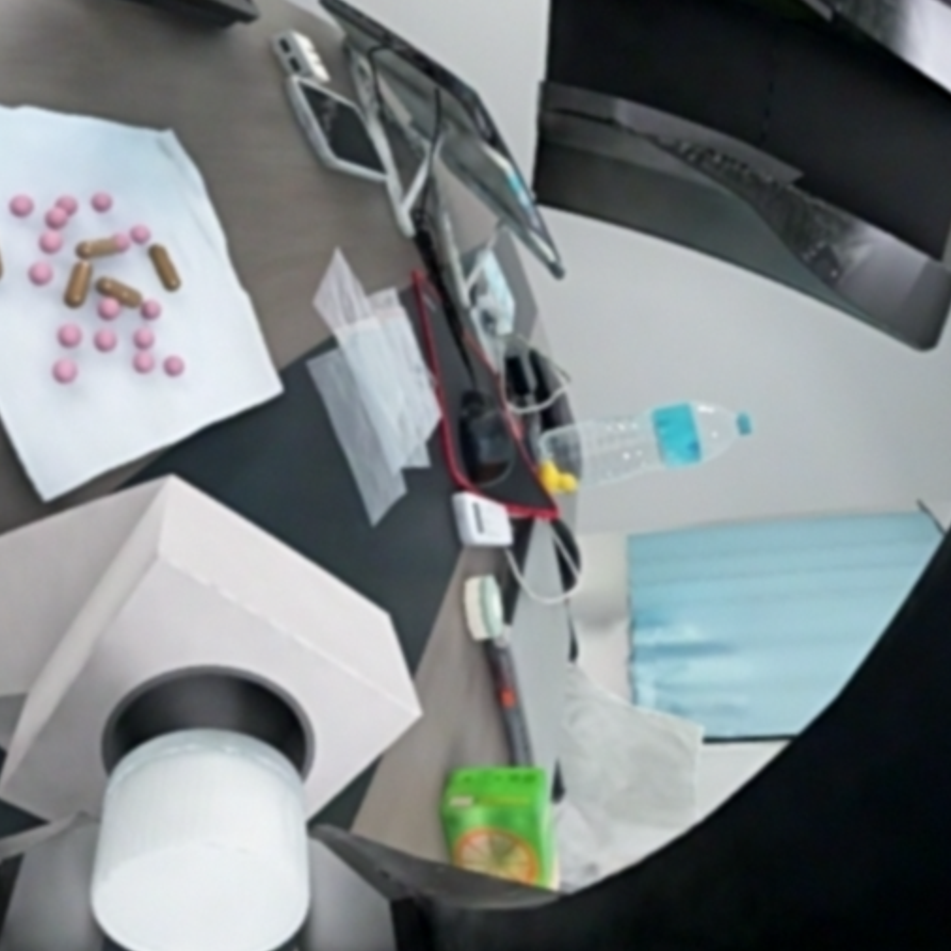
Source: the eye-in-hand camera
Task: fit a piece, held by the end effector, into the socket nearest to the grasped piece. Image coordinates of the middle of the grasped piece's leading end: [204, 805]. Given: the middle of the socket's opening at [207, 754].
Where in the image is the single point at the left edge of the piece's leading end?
[103, 801]
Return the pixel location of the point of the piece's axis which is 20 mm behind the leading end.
[200, 908]
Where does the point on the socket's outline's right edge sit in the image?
[307, 758]
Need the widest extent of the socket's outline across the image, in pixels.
197 px
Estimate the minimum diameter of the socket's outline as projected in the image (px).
149 px
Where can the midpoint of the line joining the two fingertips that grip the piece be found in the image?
[201, 815]
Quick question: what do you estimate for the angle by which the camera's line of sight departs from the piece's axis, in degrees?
47 deg
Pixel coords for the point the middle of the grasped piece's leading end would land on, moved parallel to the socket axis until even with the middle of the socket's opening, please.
[205, 769]
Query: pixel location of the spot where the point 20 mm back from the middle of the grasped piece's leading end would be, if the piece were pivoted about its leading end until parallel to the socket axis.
[200, 906]
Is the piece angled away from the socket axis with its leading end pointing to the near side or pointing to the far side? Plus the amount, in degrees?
Near side, 2 deg
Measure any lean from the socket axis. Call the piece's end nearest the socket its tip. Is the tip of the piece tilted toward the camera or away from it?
toward
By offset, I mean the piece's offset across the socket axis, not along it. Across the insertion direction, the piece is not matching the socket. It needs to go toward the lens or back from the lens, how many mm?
Toward the lens, 3.4 mm.
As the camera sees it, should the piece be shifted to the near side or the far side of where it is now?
the near side
